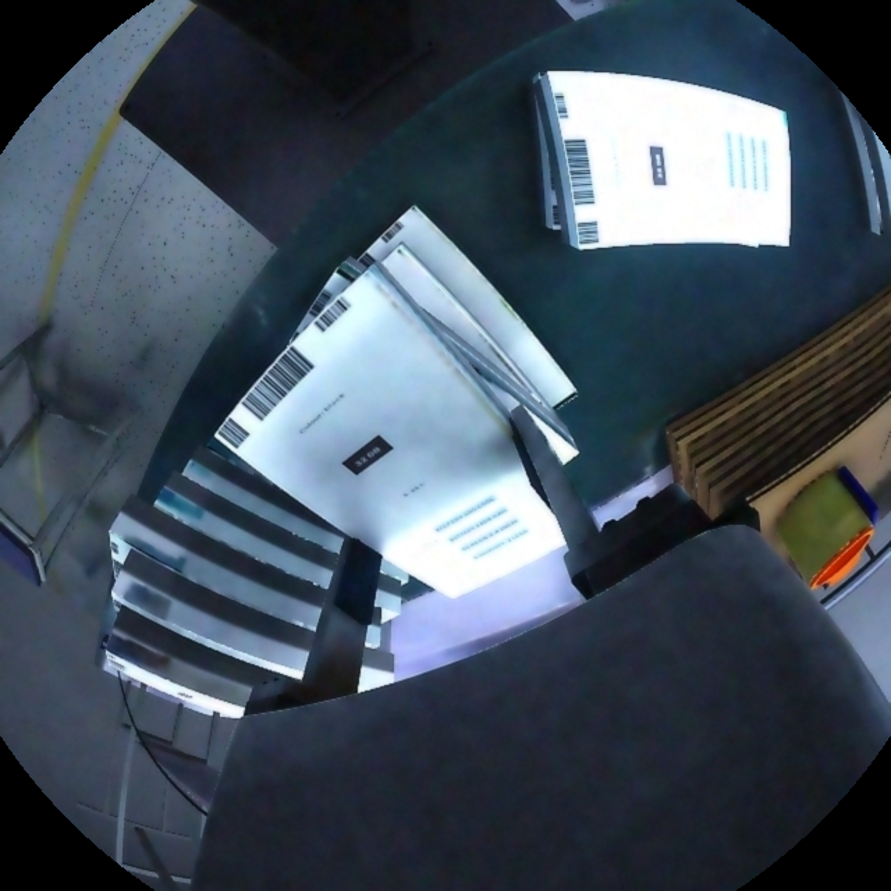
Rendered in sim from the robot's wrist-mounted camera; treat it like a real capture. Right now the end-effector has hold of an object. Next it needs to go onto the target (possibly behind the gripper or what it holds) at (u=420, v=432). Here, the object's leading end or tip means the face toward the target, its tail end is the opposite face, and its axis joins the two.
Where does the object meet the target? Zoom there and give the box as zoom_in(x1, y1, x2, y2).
zoom_in(150, 70, 700, 620)
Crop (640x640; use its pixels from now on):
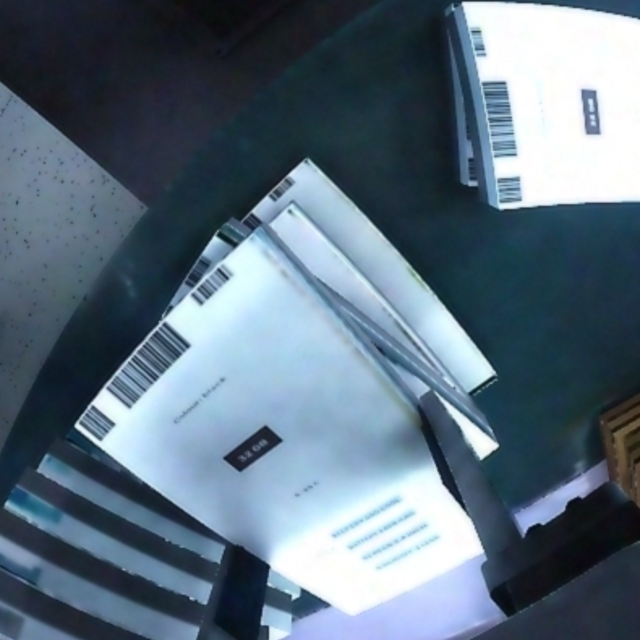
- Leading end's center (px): x=316, y=450
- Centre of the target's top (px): x=314, y=422
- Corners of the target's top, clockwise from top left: x=218, y=227, x=500, y=445, x=374, y=539, x=115, y=399
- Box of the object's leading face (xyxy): [100, 220, 495, 577]
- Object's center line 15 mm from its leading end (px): x=317, y=476
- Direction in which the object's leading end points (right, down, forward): [-0.06, -0.59, 0.80]
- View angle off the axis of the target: 38°

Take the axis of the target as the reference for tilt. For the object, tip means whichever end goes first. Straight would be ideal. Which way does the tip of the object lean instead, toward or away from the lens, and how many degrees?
Away from the lens, 3°

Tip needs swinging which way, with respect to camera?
Toward the camera.

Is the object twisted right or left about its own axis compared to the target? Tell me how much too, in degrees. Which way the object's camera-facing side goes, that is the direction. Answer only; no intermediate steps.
11° right

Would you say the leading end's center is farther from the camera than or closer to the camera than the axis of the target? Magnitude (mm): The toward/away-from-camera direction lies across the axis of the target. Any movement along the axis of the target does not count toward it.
0.1 mm closer
